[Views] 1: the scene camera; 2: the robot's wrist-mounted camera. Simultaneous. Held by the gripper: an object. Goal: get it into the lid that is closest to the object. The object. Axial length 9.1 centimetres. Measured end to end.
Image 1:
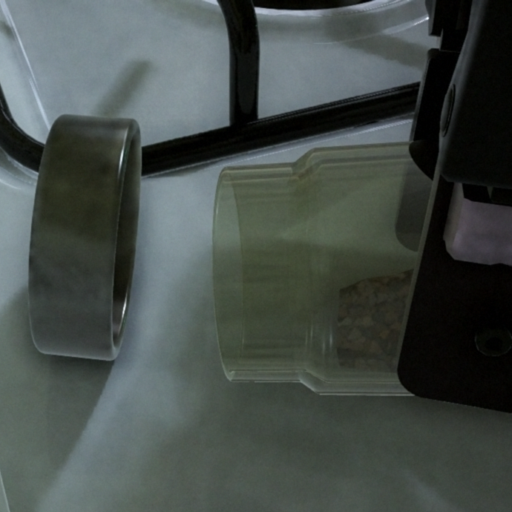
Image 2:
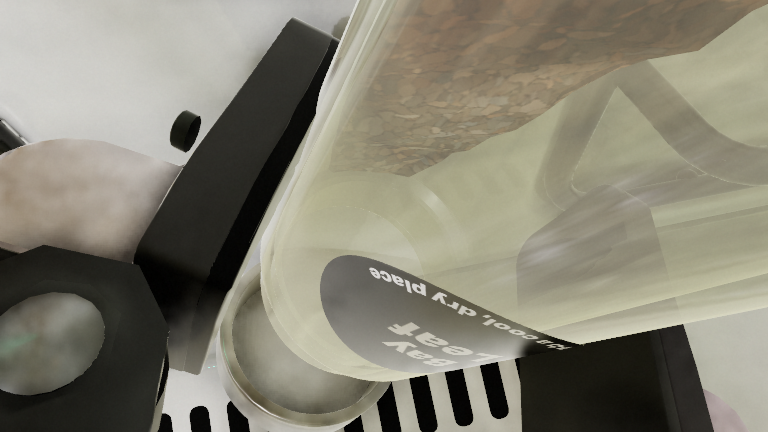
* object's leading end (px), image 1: (228, 274)
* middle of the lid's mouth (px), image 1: (127, 240)
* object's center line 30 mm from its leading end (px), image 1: (408, 268)
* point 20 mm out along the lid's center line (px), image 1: (239, 250)
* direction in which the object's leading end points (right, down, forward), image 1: [-0.95, 0.03, 0.32]
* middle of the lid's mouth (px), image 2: (317, 326)
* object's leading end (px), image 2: (352, 281)
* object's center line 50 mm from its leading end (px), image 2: (486, 168)
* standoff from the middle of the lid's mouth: 18 mm
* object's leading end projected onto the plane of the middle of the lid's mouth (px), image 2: (329, 315)
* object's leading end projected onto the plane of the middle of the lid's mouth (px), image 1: (125, 264)

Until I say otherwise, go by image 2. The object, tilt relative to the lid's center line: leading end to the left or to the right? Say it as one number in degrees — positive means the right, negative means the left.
-2

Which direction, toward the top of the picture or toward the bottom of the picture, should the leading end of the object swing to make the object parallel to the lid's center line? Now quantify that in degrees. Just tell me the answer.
down, 11°

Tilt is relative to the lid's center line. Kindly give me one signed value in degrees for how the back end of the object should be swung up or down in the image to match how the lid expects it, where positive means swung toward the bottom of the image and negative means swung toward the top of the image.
-11°

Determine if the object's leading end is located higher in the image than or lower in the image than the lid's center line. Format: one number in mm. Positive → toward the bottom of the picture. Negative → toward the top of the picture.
-3
